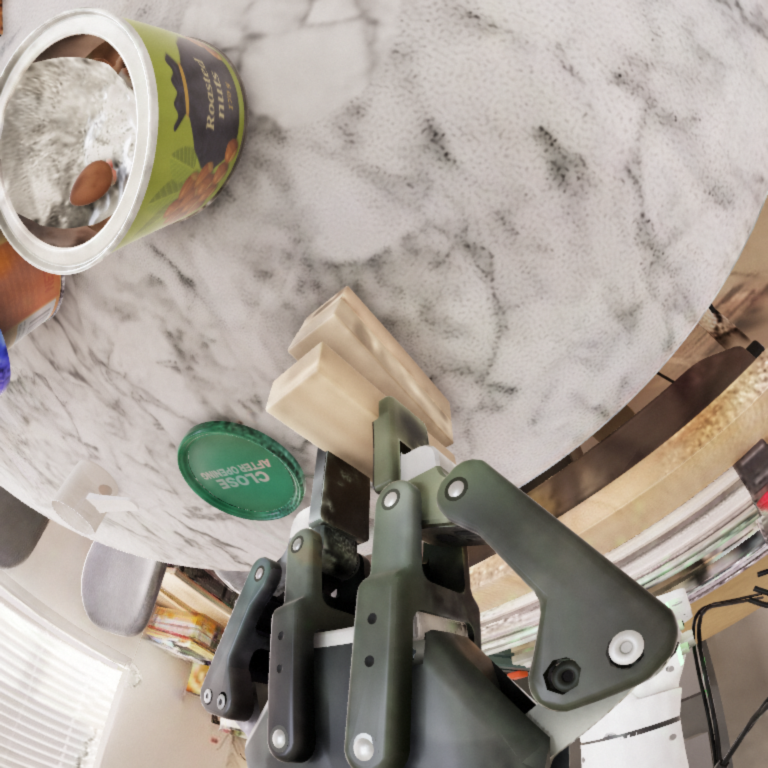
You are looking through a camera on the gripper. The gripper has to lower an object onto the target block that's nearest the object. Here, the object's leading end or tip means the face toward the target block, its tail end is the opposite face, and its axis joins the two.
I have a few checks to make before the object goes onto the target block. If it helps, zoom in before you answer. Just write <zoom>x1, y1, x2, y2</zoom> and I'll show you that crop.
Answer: <zoom>180, 250, 510, 580</zoom>
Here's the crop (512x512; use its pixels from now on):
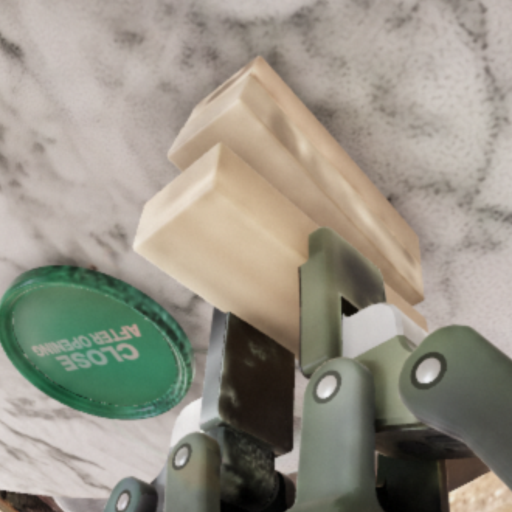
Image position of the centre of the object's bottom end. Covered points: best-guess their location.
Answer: [298, 267]
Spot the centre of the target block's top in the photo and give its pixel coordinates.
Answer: [303, 234]
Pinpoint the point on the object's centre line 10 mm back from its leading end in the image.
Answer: [299, 298]
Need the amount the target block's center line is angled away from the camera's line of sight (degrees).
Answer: 38 degrees
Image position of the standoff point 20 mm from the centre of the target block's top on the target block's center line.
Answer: [296, 288]
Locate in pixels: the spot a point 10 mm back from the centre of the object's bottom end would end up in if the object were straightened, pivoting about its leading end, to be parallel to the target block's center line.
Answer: [294, 296]
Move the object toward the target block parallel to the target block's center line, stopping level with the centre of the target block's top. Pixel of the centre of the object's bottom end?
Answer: [302, 239]
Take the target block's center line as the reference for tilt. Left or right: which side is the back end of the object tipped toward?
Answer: Right
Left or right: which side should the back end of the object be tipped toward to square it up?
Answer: Left
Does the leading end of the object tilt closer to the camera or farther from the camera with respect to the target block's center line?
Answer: Closer
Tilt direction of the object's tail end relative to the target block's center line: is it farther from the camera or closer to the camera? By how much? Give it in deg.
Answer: Farther, 4 degrees
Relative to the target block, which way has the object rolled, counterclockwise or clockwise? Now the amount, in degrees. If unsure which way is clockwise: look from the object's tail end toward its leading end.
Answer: Counterclockwise, 1 degree
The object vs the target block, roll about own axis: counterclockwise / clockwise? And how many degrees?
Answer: Counterclockwise, 1 degree
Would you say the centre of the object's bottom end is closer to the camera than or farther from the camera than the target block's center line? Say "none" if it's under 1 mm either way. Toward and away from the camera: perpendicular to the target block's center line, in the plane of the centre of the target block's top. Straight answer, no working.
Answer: Farther
